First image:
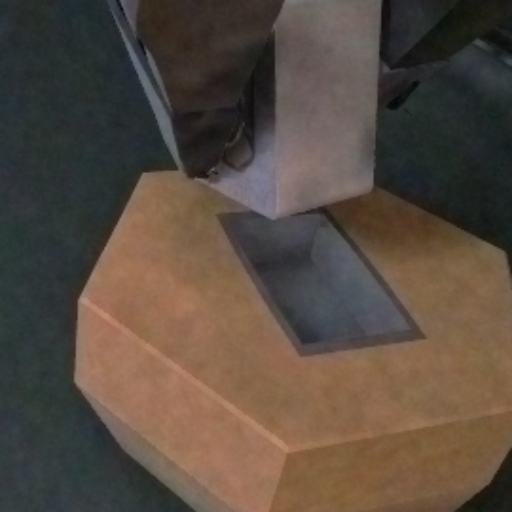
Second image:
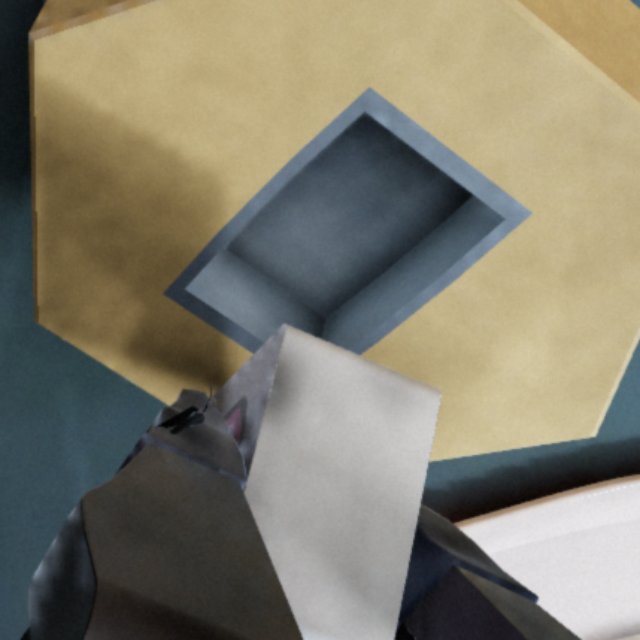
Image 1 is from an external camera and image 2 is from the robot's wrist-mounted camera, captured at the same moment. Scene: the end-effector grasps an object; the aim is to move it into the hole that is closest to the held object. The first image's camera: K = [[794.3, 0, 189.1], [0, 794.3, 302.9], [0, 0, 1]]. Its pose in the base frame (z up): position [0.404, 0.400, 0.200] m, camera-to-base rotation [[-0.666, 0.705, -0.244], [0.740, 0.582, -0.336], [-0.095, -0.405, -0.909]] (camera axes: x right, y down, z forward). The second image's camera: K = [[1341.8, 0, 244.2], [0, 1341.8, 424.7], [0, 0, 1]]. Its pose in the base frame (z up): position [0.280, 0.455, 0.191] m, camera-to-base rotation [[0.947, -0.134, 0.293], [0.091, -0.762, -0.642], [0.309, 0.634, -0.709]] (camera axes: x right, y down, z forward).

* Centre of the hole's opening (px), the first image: (313, 271)
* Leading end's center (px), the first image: (268, 181)
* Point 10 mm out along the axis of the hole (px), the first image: (325, 230)
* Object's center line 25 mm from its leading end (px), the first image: (265, 49)
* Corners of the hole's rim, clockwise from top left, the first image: (225, 221), (324, 212), (413, 328), (299, 344)
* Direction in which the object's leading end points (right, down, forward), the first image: [0.06, 0.88, 0.47]
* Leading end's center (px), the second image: (304, 406)
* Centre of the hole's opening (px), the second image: (336, 255)
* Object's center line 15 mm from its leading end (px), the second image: (279, 509)
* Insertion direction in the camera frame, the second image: [0.18, -0.72, 0.67]
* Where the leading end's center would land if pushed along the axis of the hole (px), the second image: (319, 337)
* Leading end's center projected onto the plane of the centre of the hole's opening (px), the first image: (255, 236)
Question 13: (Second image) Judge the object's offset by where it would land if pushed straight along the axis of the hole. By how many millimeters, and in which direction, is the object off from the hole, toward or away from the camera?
14.8 mm away from the camera
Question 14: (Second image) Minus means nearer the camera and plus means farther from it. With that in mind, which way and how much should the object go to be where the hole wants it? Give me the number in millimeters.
-14.8 mm
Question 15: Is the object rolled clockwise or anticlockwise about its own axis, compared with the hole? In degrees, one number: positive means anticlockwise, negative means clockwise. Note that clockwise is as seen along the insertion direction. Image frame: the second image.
10
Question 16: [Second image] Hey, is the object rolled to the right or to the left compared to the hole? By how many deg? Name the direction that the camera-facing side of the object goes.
Left, 10°
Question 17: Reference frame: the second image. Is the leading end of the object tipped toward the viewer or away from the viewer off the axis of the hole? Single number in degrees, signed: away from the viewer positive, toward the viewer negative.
-16
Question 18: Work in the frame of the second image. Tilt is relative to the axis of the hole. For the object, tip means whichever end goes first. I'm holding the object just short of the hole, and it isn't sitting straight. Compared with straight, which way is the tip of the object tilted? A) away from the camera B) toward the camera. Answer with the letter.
B
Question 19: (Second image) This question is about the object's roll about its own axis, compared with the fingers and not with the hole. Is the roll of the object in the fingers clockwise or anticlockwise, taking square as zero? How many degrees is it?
Anticlockwise, 7°
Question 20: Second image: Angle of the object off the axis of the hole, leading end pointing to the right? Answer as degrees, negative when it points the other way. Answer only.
1
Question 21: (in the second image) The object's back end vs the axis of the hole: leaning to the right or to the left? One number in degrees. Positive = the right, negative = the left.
-1
